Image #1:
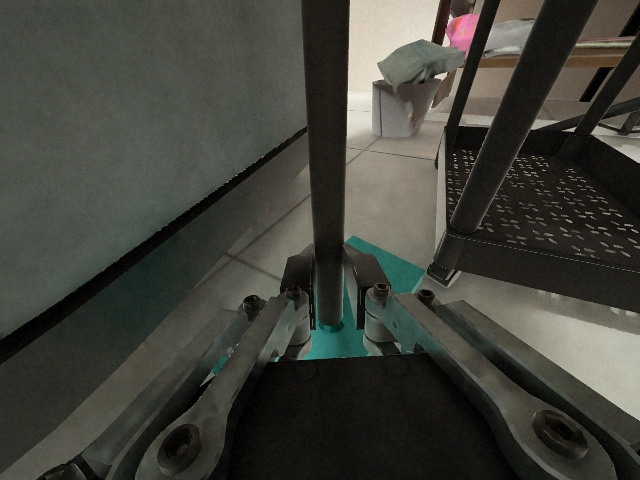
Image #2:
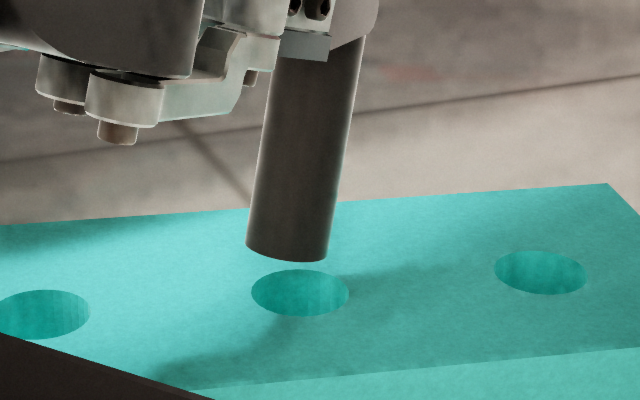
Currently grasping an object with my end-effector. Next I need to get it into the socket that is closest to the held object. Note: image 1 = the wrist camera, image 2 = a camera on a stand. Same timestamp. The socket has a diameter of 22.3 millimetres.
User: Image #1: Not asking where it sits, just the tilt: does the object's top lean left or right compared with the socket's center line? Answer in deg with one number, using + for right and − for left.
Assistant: 0.3

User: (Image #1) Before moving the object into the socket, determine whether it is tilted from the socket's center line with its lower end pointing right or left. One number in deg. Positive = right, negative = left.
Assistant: -0.3

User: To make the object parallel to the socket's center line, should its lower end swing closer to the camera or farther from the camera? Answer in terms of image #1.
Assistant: Farther

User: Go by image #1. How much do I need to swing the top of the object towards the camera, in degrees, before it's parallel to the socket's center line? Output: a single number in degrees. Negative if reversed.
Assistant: 12.9

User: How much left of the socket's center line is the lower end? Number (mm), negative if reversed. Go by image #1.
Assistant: 1.0

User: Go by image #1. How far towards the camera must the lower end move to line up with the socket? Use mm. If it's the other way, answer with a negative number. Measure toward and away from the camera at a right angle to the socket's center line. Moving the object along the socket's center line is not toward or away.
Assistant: -4.4

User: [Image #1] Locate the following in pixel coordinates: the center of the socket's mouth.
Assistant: (331, 319)

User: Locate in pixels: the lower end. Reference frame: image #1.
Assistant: (329, 315)

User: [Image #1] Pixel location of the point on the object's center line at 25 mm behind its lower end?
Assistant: (329, 289)

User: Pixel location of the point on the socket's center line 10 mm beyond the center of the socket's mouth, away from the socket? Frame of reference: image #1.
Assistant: (330, 312)

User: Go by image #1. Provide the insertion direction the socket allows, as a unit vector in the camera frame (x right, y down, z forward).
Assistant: [0.04, 0.76, 0.65]

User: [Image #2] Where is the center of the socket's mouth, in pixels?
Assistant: (300, 292)

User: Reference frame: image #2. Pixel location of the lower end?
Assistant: (285, 248)

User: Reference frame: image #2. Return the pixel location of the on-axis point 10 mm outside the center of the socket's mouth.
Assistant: (300, 253)

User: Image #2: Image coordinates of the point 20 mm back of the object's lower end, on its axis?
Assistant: (300, 162)

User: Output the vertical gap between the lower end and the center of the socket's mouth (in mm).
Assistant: 12.5

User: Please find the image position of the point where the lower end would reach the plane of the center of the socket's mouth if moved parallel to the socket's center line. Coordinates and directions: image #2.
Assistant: (284, 297)

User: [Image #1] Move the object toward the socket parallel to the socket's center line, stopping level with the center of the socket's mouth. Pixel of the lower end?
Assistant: (329, 324)

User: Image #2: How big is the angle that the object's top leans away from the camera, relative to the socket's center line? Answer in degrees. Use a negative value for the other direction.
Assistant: 10.2

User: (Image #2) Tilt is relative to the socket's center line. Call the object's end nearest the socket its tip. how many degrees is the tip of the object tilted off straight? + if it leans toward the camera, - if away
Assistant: +10.2°
